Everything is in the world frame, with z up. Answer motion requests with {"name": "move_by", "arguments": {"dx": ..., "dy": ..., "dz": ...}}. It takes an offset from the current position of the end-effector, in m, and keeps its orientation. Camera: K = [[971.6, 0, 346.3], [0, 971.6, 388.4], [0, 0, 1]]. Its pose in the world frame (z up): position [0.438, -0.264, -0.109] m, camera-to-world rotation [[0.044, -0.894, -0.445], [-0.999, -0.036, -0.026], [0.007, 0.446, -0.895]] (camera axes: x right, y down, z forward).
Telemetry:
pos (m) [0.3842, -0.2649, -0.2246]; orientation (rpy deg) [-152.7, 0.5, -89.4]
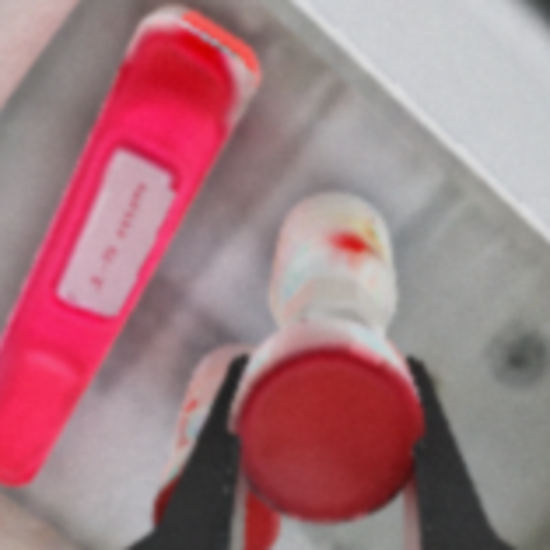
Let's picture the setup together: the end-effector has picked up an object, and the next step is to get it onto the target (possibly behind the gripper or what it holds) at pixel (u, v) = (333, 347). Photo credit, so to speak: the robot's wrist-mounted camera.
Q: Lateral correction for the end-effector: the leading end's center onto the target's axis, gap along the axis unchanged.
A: {"name": "move_by", "arguments": {"dx": -0.0074, "dy": -0.0008, "dz": 0.0000}}

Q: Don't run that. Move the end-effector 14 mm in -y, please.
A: {"name": "move_by", "arguments": {"dx": 0.0000, "dy": -0.0140, "dz": 0.0000}}
